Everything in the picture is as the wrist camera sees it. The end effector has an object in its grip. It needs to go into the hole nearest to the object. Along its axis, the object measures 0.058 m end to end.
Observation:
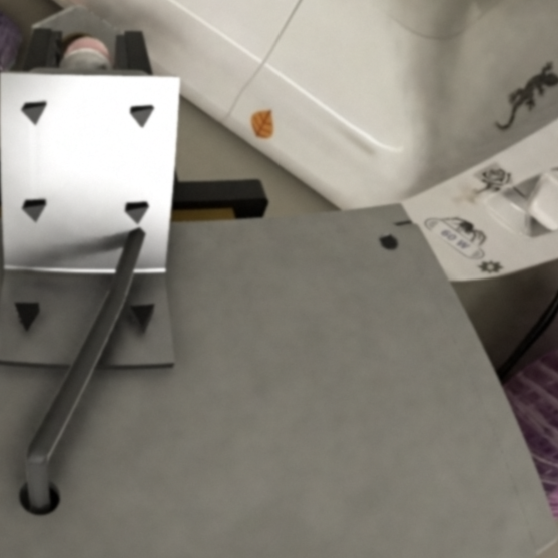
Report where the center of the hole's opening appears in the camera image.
[78, 57]
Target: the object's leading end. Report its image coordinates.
[86, 60]
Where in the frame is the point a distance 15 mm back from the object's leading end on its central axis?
[86, 64]
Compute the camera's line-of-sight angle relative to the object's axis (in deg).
6°
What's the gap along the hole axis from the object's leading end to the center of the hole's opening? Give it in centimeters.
Hard to tell from nearly end-on: roughly 0.8 to 3.4 cm. A side view would settle it.
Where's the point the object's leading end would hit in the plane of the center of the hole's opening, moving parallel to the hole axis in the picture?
[78, 54]
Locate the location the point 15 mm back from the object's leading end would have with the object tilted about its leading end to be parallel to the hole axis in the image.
[91, 64]
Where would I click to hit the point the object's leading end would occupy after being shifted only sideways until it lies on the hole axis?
[86, 63]
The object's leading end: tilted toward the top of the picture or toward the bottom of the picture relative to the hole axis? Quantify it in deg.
0°
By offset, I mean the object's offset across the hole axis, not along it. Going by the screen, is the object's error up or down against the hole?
The error is up on the screen.
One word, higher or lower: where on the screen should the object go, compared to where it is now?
lower
